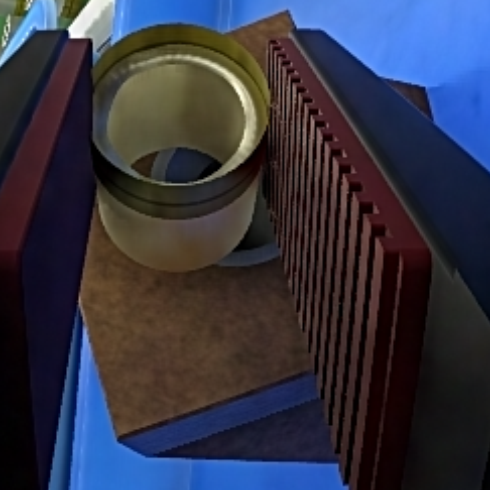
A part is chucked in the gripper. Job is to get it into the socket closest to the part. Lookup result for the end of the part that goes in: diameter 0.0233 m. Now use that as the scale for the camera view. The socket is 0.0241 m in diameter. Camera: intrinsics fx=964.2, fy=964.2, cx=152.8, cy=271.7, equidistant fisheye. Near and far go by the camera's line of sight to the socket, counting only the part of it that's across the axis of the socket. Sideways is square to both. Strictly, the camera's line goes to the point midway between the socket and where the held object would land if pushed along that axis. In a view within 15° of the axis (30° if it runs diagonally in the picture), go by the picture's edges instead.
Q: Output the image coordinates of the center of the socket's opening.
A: (239, 178)
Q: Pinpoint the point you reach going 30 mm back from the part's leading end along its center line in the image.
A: (176, 100)
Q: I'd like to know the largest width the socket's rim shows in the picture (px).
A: 153 px
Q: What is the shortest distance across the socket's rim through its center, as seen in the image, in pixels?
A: 137 px
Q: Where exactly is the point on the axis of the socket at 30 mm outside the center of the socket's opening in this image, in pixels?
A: (199, 85)
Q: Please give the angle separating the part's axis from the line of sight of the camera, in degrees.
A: 23.9°
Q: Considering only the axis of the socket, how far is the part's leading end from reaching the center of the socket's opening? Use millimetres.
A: 6.5 mm
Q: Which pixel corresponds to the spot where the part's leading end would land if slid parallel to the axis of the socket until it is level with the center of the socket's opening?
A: (186, 215)
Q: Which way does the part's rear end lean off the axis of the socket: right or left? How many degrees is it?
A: right, 12.4°
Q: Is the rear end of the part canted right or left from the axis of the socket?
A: right
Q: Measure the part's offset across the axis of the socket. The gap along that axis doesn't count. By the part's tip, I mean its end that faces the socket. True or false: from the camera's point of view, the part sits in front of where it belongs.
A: True
